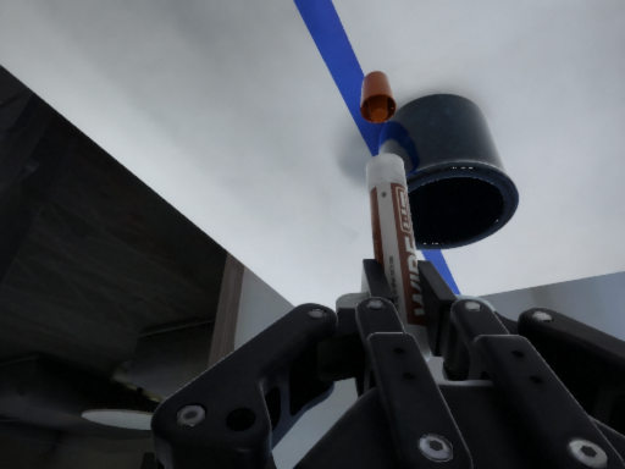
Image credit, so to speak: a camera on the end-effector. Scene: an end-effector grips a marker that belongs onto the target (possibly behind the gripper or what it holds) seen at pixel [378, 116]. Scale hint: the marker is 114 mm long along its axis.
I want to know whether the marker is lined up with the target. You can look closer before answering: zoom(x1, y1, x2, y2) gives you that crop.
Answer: zoom(320, 100, 490, 270)
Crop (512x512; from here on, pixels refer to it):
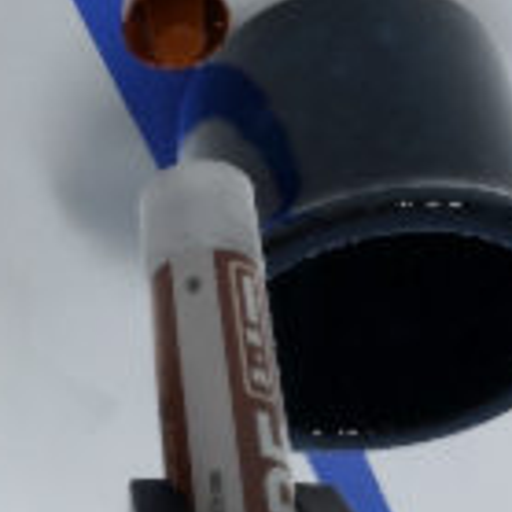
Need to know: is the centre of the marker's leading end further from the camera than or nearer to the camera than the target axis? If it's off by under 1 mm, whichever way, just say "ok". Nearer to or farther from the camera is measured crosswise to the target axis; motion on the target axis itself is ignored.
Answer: Further
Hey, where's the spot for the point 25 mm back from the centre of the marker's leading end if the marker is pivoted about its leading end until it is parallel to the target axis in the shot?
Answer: (207, 319)
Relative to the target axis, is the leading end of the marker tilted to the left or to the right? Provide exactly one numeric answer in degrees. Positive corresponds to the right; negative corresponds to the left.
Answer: -1
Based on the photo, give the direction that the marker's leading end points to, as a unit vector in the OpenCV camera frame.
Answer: [0.00, -0.86, 0.51]
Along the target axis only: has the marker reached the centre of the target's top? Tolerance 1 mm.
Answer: No
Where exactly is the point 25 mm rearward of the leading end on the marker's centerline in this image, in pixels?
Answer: (210, 326)
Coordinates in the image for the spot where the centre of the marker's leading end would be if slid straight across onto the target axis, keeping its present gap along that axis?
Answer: (190, 176)
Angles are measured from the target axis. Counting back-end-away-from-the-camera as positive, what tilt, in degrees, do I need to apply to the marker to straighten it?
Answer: -5 degrees
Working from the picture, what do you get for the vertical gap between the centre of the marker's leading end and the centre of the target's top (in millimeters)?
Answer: 31.0 mm
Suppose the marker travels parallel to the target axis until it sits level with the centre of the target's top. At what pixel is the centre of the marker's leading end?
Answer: (182, 69)
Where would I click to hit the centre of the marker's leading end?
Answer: (195, 197)
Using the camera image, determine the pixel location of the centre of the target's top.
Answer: (178, 47)
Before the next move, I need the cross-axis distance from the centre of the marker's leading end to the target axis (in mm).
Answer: 4.8 mm
